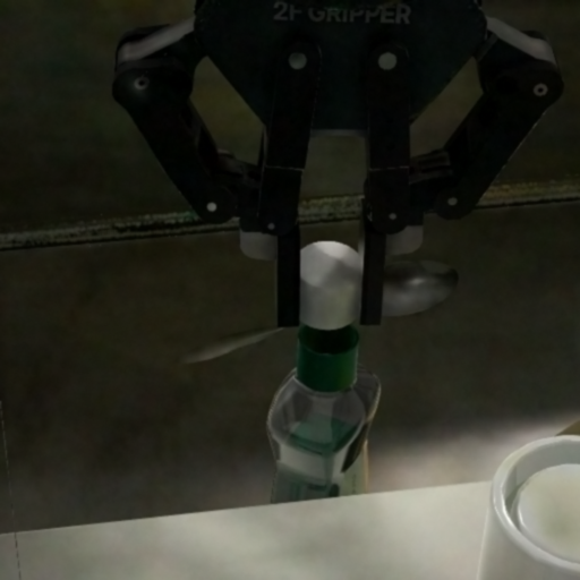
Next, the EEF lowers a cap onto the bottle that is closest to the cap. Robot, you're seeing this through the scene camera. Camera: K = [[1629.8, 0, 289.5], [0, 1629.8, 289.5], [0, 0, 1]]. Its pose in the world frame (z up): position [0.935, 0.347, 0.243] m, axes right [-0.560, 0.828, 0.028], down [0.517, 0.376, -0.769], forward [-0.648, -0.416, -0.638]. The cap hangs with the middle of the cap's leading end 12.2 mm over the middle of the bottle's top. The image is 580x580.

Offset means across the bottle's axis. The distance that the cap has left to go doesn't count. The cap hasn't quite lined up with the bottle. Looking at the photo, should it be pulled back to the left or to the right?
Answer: It should be pulled back to the right.
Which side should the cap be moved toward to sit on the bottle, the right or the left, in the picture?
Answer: right
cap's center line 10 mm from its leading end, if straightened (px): [326, 281]
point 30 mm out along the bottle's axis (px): [332, 265]
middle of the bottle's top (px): [328, 336]
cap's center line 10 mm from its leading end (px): [327, 283]
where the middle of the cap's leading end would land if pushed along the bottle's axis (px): [324, 332]
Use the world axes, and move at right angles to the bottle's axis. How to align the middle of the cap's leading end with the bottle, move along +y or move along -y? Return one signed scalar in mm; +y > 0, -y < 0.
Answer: 2.2
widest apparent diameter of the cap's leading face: 70 px
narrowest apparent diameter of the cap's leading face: 50 px
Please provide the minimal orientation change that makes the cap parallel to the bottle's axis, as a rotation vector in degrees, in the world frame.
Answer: [4, -5, 0]
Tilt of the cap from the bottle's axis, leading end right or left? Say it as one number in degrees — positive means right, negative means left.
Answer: -1
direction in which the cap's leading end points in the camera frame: [-0.04, 0.69, 0.72]
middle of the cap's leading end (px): [325, 304]
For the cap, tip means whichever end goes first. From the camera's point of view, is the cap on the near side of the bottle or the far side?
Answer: The far side.
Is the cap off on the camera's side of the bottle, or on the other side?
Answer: the other side
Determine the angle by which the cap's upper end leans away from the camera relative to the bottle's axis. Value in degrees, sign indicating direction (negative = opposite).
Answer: -6
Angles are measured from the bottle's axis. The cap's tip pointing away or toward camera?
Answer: away
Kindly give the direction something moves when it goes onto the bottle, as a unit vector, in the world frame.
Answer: [0.00, 0.00, -1.00]
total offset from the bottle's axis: 2.3 mm
